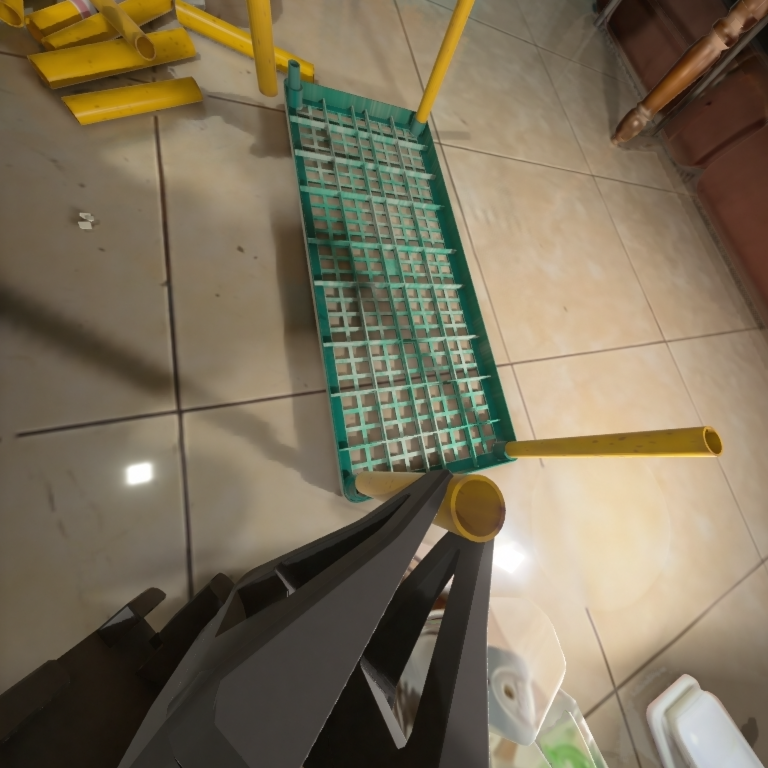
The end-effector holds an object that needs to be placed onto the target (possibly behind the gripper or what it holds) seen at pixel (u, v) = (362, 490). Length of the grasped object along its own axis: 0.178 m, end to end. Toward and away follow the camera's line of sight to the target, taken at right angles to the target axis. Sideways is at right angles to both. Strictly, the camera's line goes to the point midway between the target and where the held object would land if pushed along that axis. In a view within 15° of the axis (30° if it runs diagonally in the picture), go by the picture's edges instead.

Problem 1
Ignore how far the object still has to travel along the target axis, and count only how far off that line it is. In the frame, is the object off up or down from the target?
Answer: up

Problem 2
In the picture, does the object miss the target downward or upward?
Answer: It misses upward in the picture.

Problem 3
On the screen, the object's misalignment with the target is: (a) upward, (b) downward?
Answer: (a) upward

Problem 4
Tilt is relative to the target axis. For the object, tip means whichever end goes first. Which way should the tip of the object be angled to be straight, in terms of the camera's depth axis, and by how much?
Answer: Toward the camera, 4°

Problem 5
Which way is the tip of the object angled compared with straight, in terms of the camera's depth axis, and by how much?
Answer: Away from the camera, 4°

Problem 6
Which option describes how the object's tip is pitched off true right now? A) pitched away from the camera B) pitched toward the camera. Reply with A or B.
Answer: A
